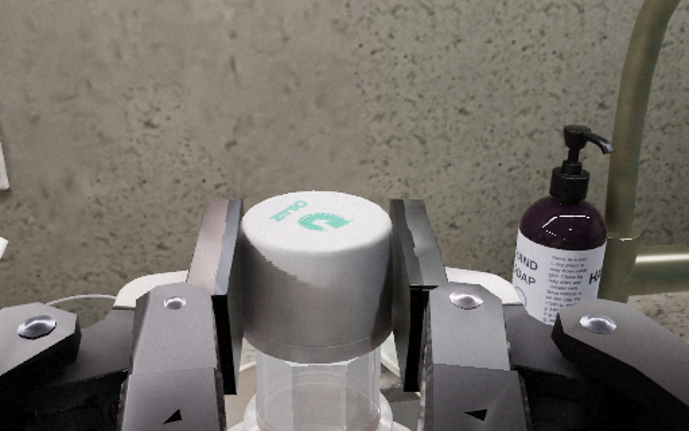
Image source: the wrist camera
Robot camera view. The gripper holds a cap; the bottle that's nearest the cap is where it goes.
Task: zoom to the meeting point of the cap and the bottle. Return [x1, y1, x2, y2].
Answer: [200, 180, 420, 400]
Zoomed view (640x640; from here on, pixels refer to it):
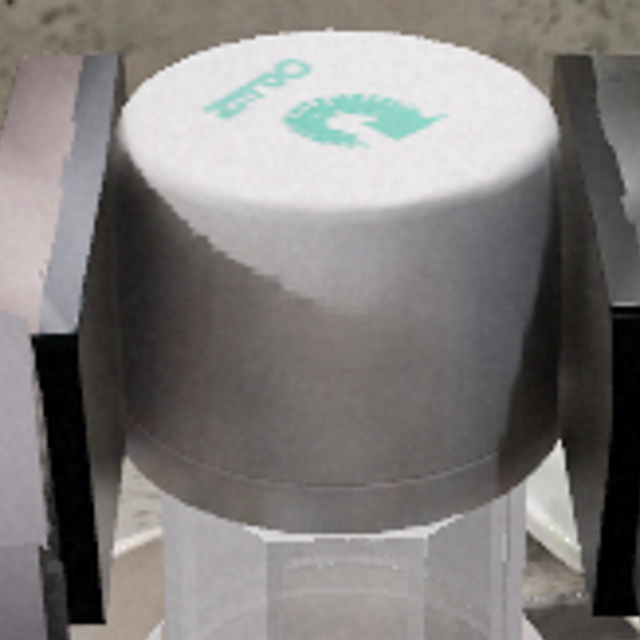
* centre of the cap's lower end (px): x=339, y=402
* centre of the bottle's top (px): x=344, y=433
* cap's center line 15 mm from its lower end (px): x=338, y=217
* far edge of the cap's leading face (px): x=339, y=289
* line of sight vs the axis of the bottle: 57°
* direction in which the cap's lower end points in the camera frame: [-0.01, 0.91, 0.42]
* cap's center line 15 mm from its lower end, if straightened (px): x=338, y=216
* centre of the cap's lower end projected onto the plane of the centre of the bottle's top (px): x=339, y=414

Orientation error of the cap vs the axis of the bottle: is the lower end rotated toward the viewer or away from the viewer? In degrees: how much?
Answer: 1° away

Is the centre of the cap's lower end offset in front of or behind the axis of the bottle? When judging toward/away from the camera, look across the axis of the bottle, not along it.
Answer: behind
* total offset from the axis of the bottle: 3 mm
